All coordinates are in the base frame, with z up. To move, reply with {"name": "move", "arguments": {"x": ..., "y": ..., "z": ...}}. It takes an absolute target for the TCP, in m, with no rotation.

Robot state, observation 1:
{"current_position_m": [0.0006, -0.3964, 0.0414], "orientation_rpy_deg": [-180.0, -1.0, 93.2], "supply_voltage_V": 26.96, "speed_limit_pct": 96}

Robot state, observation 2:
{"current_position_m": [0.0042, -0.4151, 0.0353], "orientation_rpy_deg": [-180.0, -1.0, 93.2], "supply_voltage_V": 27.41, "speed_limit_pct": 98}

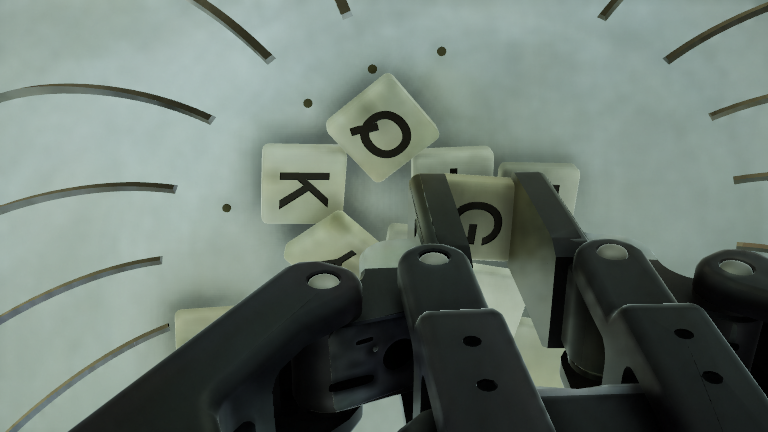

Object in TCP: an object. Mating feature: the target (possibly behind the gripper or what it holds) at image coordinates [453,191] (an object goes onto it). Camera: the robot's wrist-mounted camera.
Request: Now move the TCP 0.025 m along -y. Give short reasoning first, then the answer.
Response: Now at [0.0042, -0.4151, 0.0353]
Move by [0.0000, -0.0250, 0.0000]
x: 0.0042 + 0.0000 = 0.0042
y: -0.4151 - 0.0250 = -0.4401
z: 0.0353 + 0.0000 = 0.0353
Final answer: {"name": "move", "arguments": {"x": 0.0042, "y": -0.4401, "z": 0.0353}}
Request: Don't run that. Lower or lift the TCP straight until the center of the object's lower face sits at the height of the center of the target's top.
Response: {"name": "move", "arguments": {"x": 0.0042, "y": -0.4151, "z": 0.0248}}
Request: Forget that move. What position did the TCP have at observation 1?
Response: [0.0006, -0.3964, 0.0414]
